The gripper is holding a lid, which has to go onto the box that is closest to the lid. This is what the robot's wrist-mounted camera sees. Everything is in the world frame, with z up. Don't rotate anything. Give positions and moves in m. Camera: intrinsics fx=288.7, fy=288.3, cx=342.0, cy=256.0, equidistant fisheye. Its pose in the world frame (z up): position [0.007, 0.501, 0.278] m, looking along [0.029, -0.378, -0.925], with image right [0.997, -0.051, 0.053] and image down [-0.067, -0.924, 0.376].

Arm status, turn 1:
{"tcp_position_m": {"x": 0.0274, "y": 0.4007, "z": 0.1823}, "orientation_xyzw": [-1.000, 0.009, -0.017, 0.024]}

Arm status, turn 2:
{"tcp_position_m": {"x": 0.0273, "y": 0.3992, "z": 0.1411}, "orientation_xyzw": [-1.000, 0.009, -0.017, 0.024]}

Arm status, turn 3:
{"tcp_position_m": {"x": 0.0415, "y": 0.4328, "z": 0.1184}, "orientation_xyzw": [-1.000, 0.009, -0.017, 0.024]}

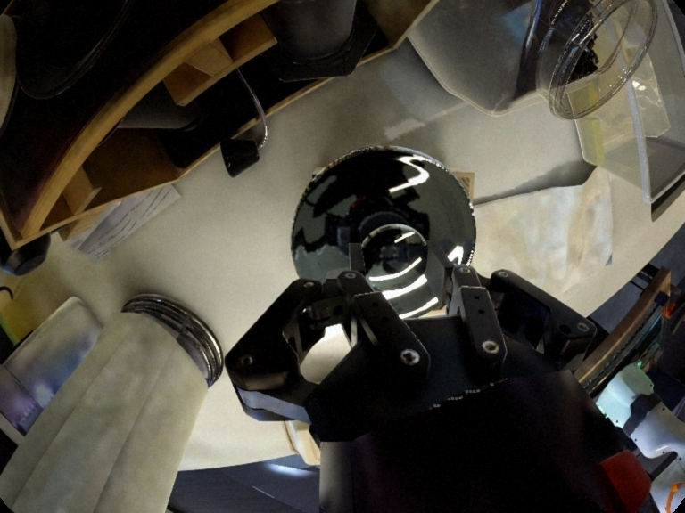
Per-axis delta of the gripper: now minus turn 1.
{"x": 0.0141, "y": 0.0321, "z": -0.0639}
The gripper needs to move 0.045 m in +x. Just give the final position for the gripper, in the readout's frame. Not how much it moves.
{"x": 0.0865, "y": 0.4328, "z": 0.1184}
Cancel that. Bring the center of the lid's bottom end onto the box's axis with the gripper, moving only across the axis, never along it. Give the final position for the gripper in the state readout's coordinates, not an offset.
{"x": 0.0566, "y": 0.4118, "z": 0.1184}
